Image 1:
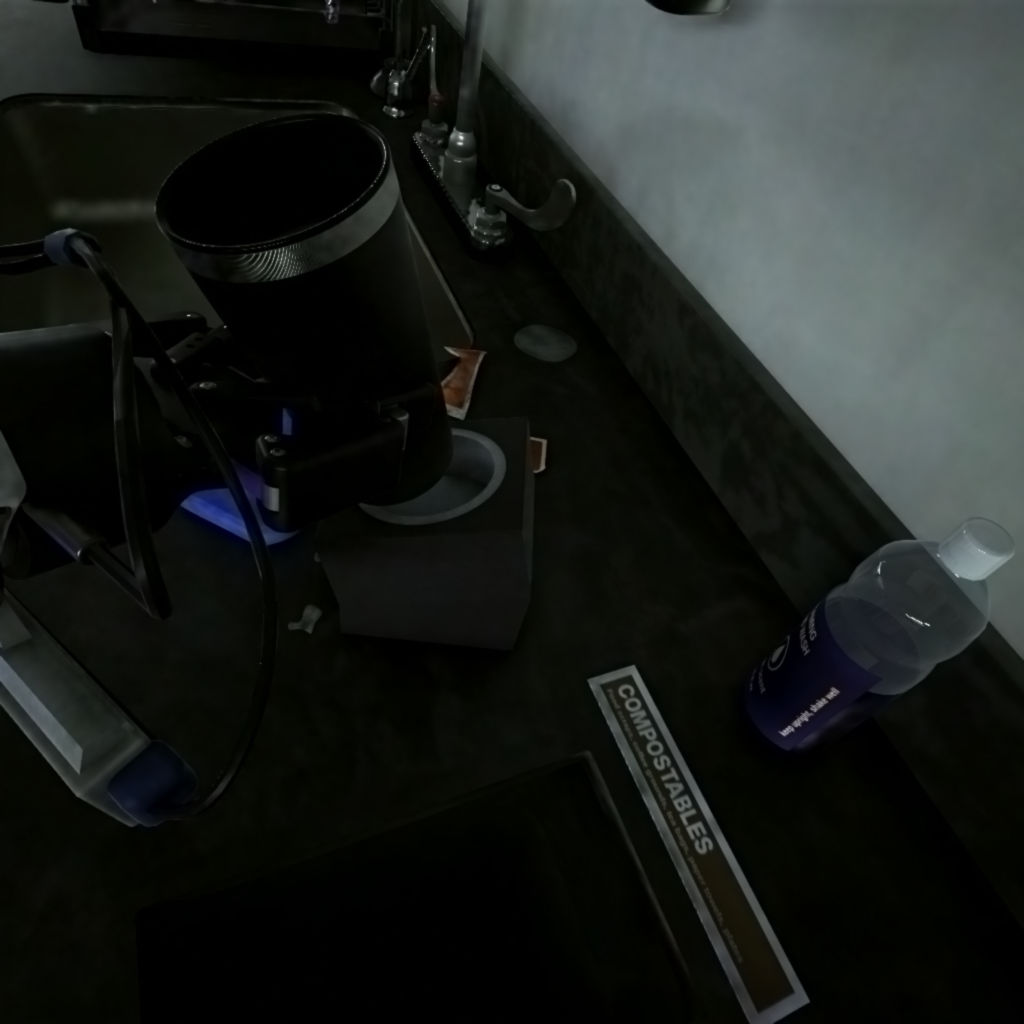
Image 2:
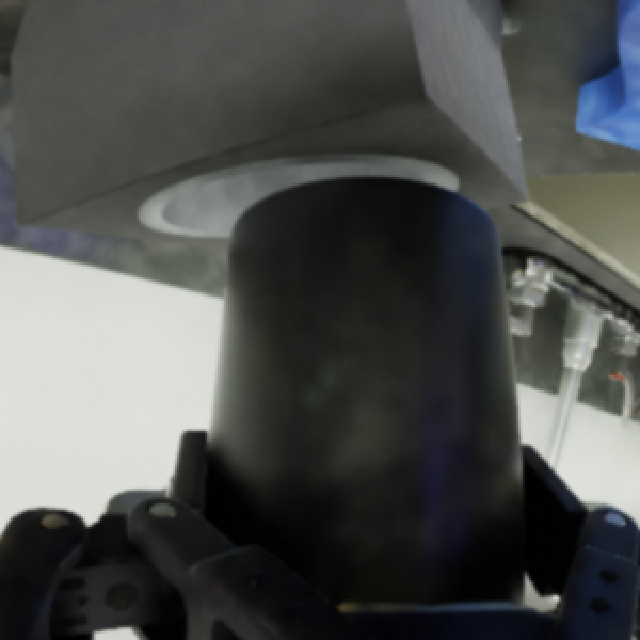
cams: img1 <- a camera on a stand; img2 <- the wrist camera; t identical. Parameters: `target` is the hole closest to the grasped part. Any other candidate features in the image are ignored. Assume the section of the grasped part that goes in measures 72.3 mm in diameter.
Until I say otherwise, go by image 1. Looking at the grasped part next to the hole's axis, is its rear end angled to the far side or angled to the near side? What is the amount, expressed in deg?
14° to the near side
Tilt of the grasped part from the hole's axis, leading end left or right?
right
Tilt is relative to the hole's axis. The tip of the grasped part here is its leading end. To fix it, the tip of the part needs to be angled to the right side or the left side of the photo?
It needs to be angled to the left side.
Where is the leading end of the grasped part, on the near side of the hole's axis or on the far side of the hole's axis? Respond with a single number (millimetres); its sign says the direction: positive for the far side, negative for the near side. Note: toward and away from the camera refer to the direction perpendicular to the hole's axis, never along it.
+5.7
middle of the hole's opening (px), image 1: [429, 472]
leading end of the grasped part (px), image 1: [394, 457]
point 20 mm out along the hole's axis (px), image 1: [422, 443]
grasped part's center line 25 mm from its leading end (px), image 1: [381, 427]
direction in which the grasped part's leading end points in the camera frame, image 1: [0.12, 0.55, 0.82]
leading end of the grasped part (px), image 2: [364, 235]
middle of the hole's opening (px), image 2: [299, 203]
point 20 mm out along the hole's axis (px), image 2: [307, 275]
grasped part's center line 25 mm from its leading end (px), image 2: [365, 327]
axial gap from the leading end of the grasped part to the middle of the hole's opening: 11.8 mm
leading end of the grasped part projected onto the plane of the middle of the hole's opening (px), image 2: [358, 191]
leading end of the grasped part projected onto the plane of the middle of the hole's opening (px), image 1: [398, 473]
